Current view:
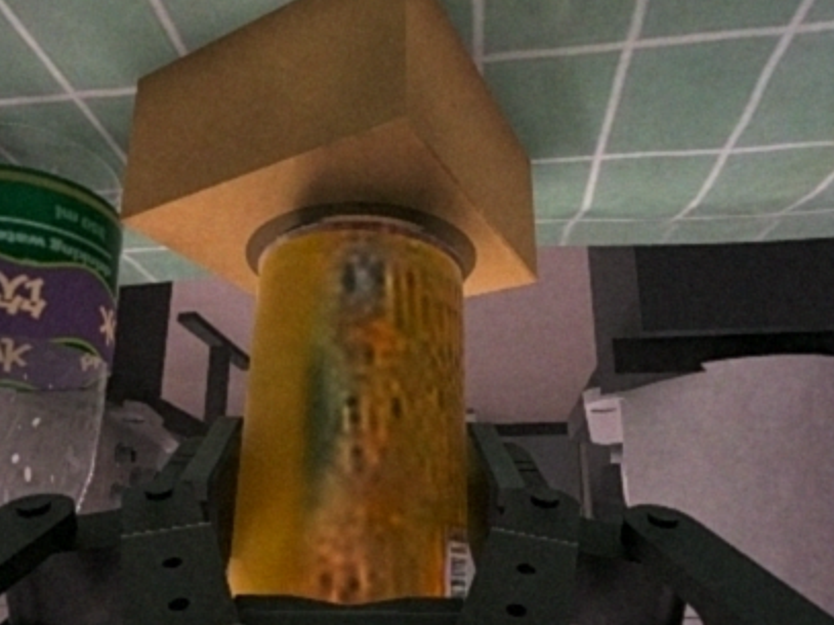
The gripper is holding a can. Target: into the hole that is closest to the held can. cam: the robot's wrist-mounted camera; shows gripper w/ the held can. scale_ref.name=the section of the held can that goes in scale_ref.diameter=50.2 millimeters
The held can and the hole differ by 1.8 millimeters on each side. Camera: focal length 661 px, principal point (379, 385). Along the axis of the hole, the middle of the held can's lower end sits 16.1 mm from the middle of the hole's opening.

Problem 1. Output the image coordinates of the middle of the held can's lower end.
(362, 273)
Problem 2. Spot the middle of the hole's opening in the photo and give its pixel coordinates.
(361, 263)
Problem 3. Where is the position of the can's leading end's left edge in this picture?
(258, 268)
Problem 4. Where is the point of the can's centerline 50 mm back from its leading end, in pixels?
(353, 476)
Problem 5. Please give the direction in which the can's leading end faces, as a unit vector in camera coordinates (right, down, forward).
[0.03, -0.96, 0.29]
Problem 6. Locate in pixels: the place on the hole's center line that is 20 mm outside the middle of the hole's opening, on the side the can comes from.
(360, 328)
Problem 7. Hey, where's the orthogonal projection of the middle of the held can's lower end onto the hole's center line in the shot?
(360, 315)
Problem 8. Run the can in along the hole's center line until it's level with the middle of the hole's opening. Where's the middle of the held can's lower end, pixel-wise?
(363, 214)
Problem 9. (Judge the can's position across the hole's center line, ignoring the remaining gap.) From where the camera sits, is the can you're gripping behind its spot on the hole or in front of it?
In front
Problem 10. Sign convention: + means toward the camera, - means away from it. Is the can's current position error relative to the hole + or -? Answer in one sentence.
The error is +.
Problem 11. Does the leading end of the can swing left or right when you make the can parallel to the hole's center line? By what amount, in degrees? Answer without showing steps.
Left, 1°
